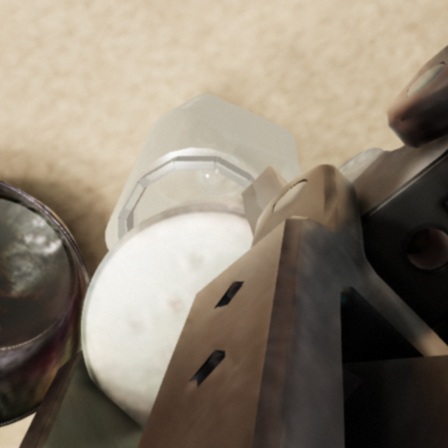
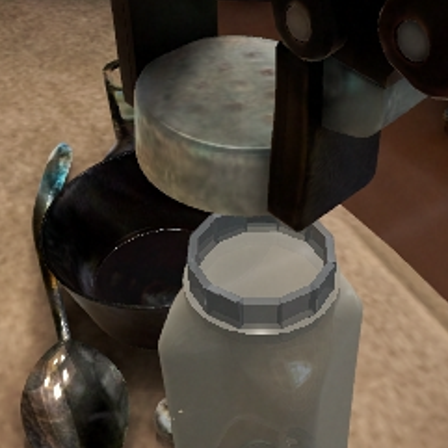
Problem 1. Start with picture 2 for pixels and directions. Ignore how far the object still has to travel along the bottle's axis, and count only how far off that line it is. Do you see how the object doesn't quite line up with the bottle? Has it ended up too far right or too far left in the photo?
It's ended up too far left.

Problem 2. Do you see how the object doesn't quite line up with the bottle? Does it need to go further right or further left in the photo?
It needs to go further right.

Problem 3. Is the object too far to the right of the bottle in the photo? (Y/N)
N

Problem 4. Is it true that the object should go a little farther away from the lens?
Yes

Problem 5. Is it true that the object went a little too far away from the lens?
No

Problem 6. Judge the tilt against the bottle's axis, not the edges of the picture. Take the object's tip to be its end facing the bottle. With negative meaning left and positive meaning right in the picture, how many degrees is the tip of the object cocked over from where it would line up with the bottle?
-6°

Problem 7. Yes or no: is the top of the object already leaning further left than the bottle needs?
no

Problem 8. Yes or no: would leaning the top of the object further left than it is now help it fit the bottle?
yes
